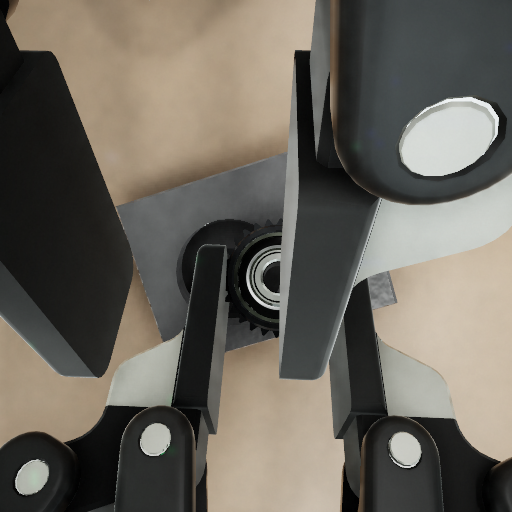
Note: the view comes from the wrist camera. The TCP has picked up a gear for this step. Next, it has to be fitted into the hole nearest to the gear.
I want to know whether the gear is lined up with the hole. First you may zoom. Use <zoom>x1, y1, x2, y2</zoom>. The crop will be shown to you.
<zoom>150, 160, 450, 460</zoom>
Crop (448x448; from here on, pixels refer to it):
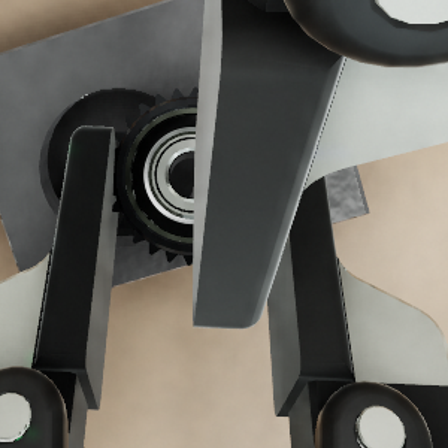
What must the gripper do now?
Swing the gear's rear end 14 degrees toward the bottom of the picture, pivoting on its leading end. Move the gear 13 mm to the left and 1 mm toward the top of the picture. Then push it straight in.
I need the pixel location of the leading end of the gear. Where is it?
[190, 179]
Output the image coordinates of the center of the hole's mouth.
[119, 169]
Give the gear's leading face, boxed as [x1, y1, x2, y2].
[111, 100, 271, 260]
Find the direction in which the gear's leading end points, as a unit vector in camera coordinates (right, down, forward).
[0.03, 0.12, 0.99]
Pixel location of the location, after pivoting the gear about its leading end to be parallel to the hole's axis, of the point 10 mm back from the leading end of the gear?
[192, 190]
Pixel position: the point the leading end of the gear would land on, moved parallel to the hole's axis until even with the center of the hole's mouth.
[190, 174]
